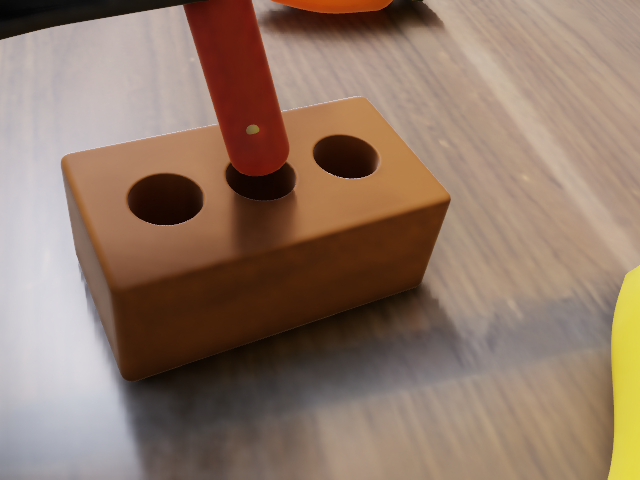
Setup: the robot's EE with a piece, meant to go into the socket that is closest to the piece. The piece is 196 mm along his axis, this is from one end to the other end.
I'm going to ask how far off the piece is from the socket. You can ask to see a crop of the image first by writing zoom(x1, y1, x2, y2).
zoom(150, 0, 500, 350)
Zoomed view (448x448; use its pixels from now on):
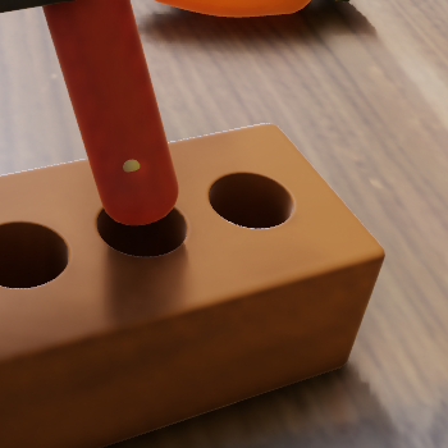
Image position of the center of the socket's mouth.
(142, 225)
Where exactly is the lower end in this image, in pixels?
(144, 210)
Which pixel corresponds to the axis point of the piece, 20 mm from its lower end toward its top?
(125, 141)
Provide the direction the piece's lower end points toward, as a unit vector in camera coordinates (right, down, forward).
[0.13, 0.61, 0.78]
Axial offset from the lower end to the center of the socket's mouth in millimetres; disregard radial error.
5 mm
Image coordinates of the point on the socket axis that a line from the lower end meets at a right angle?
(143, 209)
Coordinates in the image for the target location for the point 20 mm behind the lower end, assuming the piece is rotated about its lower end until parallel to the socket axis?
(151, 134)
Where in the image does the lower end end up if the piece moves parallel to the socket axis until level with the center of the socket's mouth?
(143, 226)
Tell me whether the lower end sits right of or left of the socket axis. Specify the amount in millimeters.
0 mm
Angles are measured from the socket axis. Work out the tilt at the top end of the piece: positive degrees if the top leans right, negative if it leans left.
-14.7°
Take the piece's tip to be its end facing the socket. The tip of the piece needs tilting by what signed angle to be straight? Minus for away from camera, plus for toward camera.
+6.0°
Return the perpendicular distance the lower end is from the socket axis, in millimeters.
0
